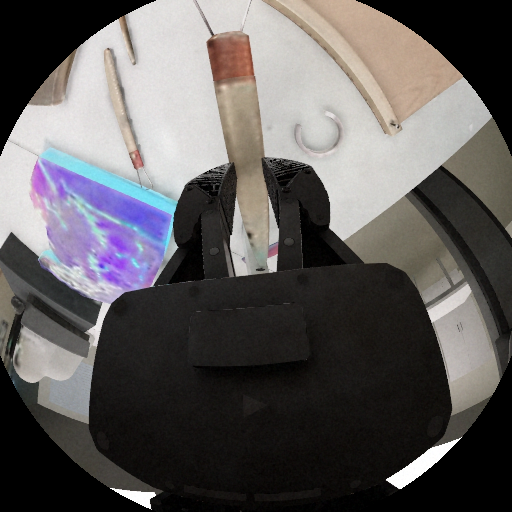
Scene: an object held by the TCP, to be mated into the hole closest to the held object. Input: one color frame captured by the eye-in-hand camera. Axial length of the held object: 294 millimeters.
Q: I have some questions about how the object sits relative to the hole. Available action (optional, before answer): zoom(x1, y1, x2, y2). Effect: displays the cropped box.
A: zoom(200, 230, 300, 330)
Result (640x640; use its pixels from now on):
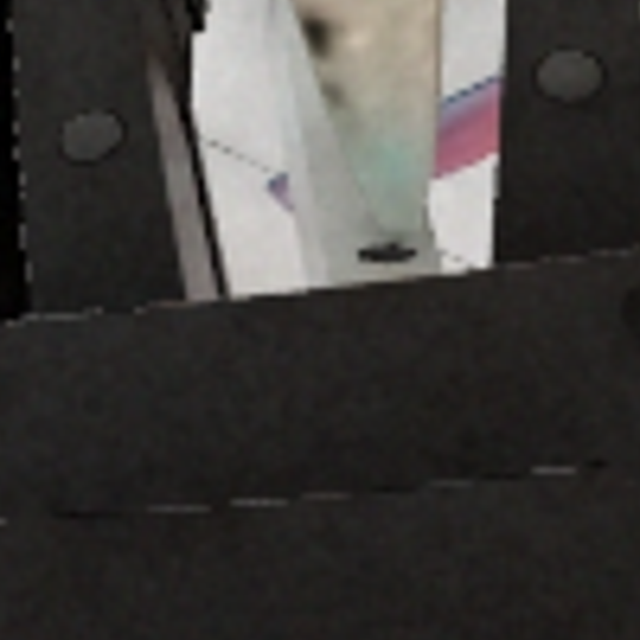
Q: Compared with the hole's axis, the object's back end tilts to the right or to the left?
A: Left
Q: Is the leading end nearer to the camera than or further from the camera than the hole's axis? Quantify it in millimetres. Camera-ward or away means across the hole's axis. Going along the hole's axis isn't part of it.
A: Further, 2.4 mm
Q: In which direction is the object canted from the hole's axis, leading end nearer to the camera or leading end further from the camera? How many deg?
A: Further, 1.8°
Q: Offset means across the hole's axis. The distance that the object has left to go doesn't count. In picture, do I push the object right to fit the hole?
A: No
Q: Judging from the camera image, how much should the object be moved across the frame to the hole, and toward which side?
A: 2.8 mm toward the left
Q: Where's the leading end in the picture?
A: (403, 240)
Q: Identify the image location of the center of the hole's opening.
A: (386, 254)
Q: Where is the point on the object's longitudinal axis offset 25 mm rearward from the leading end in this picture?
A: (392, 160)
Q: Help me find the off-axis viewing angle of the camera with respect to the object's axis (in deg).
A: 36.9°
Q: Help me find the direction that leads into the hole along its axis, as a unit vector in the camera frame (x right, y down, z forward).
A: [-0.07, 0.65, 0.76]
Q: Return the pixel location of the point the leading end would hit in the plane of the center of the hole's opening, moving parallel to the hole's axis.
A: (402, 247)
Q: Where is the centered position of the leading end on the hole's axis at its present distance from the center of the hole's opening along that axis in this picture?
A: (388, 247)
